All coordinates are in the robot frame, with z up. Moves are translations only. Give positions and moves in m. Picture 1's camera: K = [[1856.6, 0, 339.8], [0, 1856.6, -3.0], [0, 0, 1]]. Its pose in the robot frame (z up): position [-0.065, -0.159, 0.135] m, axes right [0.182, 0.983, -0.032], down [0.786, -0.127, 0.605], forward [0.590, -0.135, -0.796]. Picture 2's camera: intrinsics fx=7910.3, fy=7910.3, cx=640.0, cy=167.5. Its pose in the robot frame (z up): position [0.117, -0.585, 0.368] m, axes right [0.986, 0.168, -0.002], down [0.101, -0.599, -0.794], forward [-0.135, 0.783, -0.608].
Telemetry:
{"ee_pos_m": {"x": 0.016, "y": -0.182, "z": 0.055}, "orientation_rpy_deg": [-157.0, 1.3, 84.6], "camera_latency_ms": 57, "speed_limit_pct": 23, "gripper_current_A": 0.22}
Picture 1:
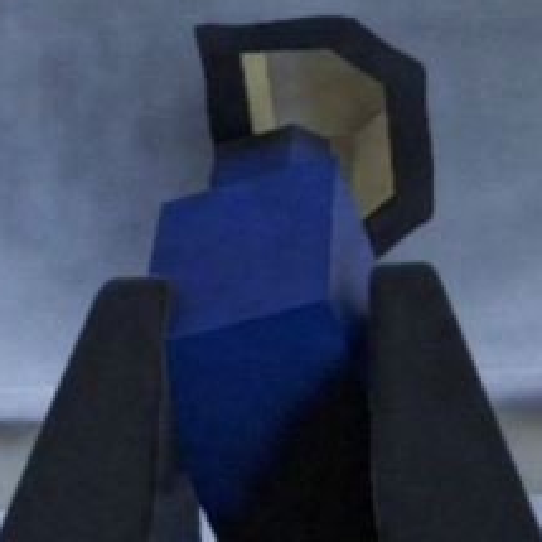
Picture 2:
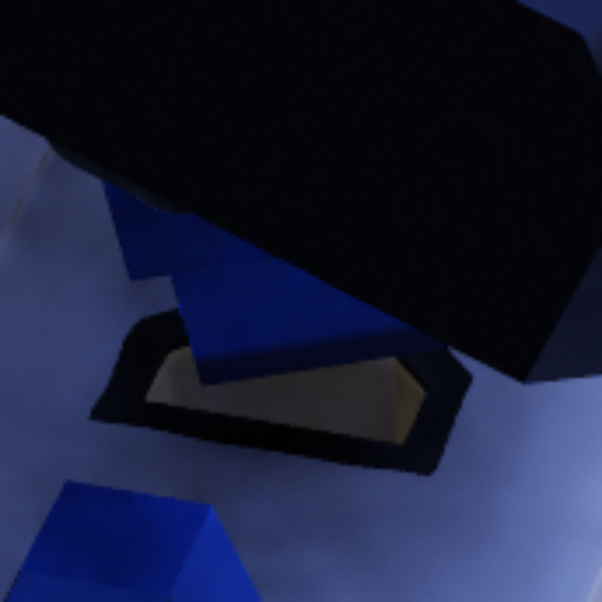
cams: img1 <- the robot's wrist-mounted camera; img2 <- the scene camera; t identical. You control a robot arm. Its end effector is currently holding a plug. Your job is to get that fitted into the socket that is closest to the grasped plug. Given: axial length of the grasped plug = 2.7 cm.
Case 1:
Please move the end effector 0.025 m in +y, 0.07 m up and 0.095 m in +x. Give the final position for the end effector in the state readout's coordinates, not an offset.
{"x": 0.111, "y": -0.157, "z": 0.125}
